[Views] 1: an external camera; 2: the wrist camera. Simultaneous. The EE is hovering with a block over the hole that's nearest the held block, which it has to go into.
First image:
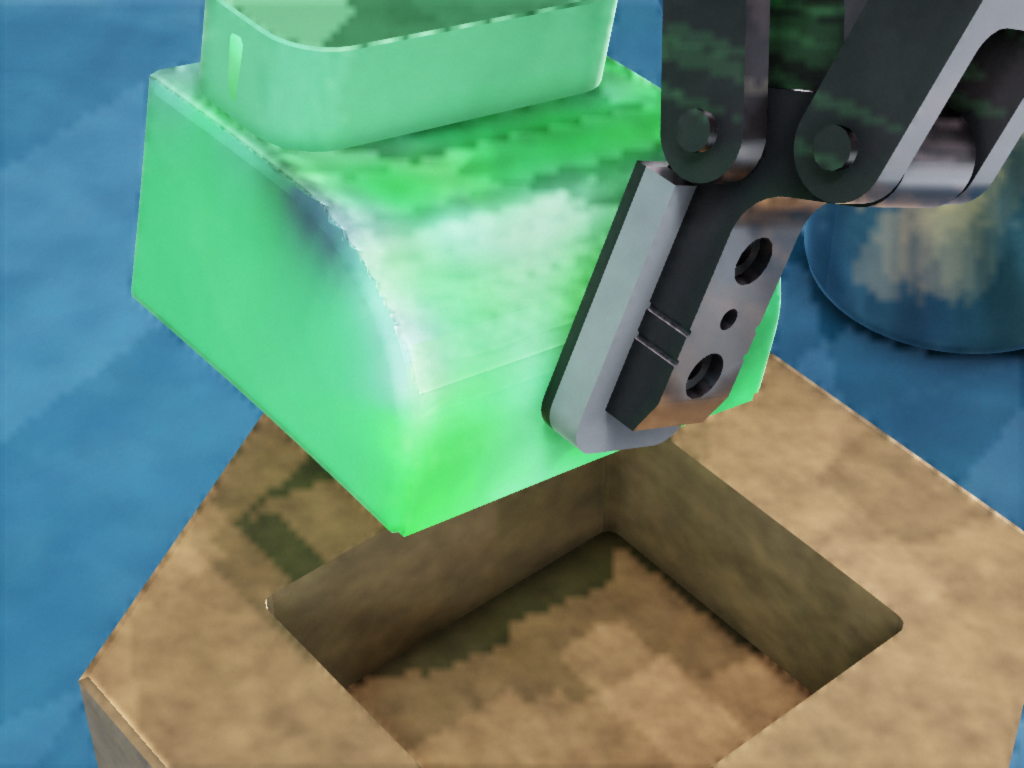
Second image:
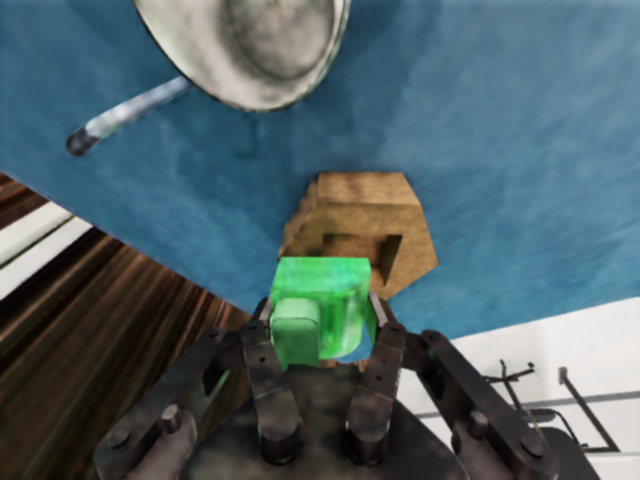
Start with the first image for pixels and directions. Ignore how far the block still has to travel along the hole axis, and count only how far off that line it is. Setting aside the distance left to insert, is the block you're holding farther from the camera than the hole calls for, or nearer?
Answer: Farther
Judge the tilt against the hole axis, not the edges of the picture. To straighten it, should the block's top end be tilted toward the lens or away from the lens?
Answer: Toward the lens, 8 degrees.
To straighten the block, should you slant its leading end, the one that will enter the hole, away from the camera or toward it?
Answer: away
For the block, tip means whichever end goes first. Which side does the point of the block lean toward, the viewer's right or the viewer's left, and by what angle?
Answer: The viewer's left, 9°
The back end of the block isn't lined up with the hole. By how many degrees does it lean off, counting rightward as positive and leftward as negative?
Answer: +9°
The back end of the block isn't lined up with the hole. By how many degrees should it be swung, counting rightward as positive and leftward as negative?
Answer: -9°
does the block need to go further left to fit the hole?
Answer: no
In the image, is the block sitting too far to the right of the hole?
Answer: No
